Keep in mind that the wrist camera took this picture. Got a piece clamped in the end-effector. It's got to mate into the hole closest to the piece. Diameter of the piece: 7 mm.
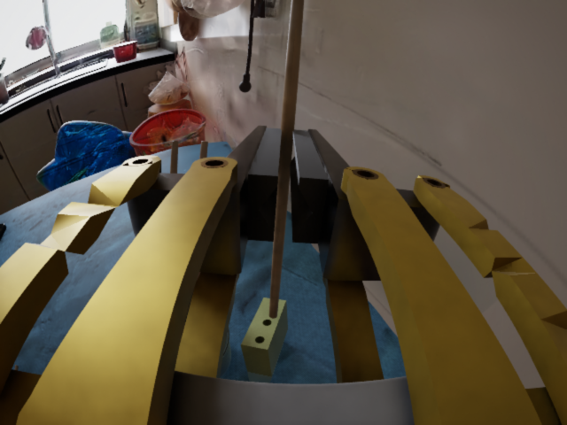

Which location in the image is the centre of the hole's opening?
[267, 322]
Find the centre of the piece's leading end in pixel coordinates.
[273, 315]
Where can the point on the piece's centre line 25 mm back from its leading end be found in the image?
[274, 296]
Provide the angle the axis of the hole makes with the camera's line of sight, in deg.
45
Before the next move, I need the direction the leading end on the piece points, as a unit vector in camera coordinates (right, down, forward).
[-0.07, 0.84, 0.53]
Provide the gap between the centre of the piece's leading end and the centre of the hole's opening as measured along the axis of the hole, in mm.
8.7
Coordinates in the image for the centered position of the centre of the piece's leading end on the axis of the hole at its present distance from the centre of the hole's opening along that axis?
[266, 315]
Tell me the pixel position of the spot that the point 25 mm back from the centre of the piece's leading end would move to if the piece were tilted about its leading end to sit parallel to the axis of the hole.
[270, 292]
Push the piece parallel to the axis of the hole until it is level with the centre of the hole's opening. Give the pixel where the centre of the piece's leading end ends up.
[273, 322]
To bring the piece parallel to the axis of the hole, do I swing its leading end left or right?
Right
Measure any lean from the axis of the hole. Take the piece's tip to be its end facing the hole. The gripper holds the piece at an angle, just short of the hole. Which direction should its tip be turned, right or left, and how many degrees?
Right, 5 degrees
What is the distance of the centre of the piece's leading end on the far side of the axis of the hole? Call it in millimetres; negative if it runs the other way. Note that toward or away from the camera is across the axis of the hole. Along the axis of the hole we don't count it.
-1.2
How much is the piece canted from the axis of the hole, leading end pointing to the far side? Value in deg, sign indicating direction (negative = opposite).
12
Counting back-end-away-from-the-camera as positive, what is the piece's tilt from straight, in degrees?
-12 degrees
